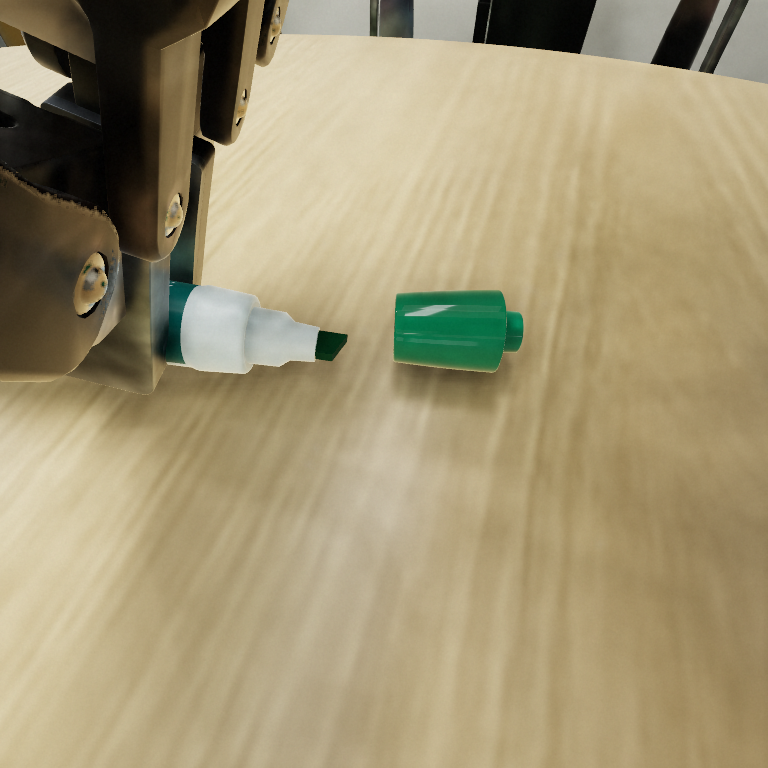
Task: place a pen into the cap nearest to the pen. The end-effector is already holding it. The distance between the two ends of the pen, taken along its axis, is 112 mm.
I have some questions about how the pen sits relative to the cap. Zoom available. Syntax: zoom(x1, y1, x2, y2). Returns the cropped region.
zoom(160, 210, 440, 490)
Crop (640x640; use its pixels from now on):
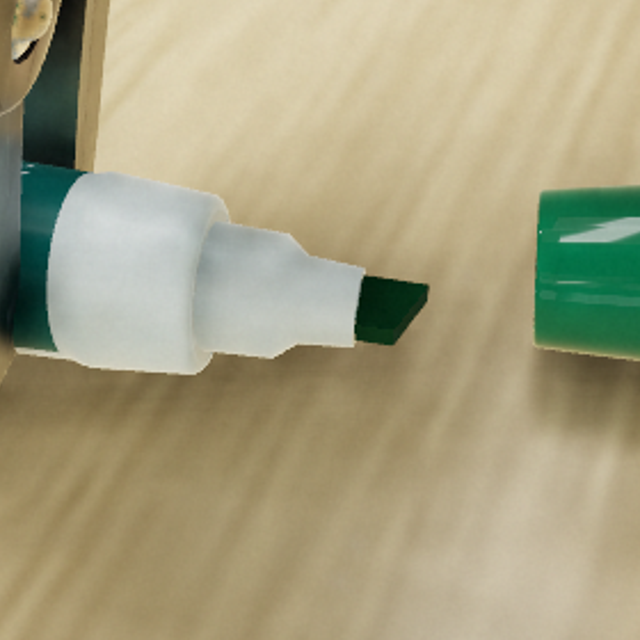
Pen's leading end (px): x=426, y=307
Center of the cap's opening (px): x=535, y=269
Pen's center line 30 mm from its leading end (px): x=89, y=258
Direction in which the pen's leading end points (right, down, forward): [0.99, 0.14, 0.09]
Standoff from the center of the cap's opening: 9.9 mm
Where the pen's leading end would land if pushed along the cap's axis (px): x=534, y=311
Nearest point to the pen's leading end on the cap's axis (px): x=437, y=265
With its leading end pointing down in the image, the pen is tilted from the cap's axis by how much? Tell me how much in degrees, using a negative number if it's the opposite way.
6
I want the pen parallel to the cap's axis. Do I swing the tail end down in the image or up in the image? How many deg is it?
Down, 6°
